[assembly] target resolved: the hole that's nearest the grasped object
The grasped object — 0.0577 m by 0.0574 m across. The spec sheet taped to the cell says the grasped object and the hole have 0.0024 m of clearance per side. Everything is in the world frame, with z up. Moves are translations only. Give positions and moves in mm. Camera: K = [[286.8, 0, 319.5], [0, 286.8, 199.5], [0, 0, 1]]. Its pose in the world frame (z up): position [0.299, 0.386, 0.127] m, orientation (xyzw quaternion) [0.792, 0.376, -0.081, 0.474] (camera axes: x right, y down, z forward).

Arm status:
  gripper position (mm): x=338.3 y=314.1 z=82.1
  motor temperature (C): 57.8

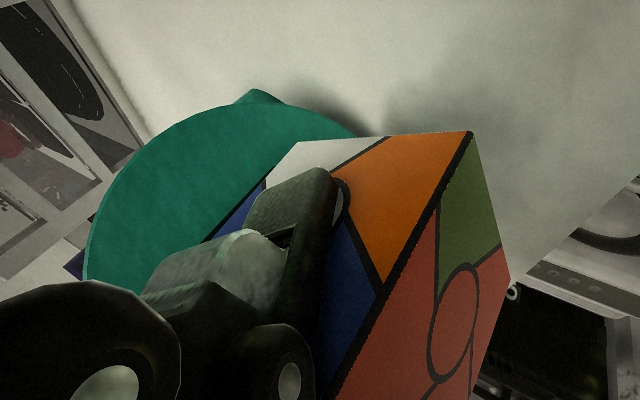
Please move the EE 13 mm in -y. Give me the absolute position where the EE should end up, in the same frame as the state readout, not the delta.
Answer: x=338.3 y=301.1 z=82.1
